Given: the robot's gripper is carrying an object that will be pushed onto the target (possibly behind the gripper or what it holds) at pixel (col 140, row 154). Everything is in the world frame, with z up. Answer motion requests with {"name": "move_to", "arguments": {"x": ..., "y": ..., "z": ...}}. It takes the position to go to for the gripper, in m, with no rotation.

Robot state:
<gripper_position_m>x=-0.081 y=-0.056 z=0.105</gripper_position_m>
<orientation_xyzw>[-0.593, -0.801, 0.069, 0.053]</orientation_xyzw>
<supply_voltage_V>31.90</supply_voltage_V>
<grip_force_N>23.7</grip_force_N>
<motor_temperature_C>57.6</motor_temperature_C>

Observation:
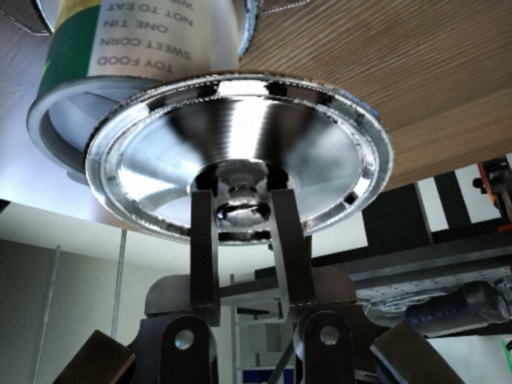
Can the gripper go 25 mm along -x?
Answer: {"name": "move_to", "arguments": {"x": -0.106, "y": -0.056, "z": 0.105}}
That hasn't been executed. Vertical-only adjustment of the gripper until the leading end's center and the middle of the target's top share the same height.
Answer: {"name": "move_to", "arguments": {"x": -0.081, "y": -0.056, "z": 0.097}}
